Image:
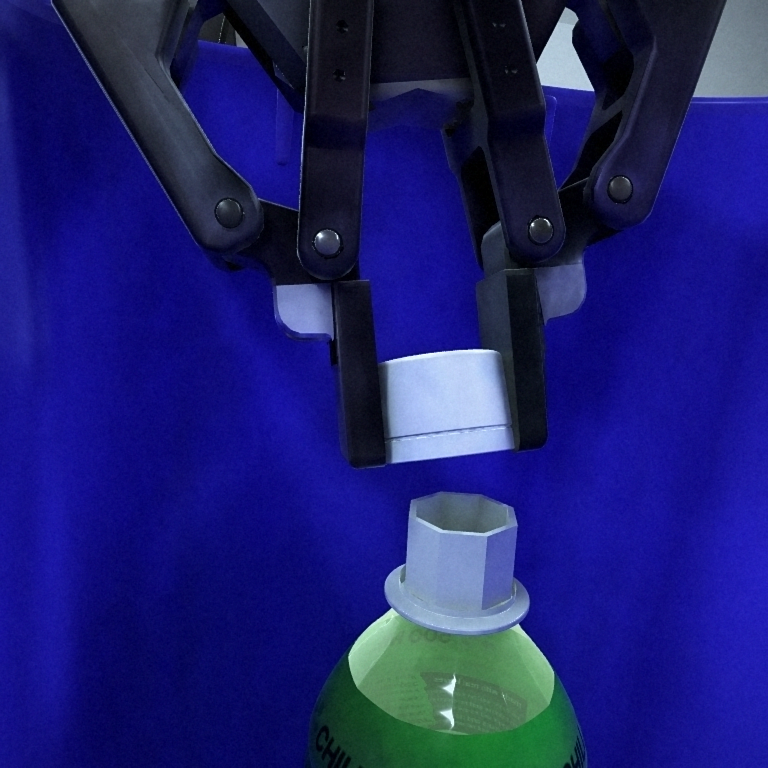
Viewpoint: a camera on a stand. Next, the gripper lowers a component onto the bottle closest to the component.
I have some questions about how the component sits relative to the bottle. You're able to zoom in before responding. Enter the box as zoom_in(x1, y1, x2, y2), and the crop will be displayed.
zoom_in(340, 290, 580, 530)
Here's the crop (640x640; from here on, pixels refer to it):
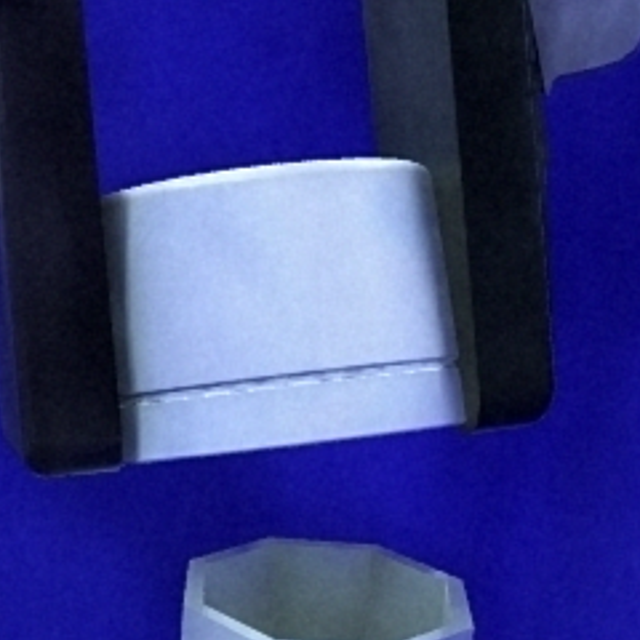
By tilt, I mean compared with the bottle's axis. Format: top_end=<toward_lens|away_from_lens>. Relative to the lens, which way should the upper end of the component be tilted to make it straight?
top_end=toward_lens
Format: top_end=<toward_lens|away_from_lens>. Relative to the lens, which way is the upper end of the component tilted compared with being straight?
top_end=away_from_lens
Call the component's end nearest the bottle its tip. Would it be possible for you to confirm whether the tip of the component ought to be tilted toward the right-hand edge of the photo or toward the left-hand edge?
It ought to be tilted toward the left-hand edge.
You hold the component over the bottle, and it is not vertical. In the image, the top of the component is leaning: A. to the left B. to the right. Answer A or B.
A
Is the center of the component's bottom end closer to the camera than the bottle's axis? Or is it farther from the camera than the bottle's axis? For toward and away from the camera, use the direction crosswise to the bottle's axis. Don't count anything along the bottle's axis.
closer
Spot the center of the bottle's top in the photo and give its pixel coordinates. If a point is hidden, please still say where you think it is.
(326, 592)
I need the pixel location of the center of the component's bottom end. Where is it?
(279, 447)
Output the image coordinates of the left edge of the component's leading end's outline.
(94, 469)
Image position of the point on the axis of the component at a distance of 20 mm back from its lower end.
(247, 200)
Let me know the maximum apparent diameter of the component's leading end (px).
374 px
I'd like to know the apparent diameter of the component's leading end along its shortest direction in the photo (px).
6 px
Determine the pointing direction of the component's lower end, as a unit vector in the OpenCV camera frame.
[0.12, 0.99, -0.10]
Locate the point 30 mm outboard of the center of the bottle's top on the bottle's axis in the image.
(351, 234)
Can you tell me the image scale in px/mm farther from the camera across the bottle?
4.8
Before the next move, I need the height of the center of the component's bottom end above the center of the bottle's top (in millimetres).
12.6 mm
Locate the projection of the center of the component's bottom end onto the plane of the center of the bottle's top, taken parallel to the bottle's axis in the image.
(269, 594)
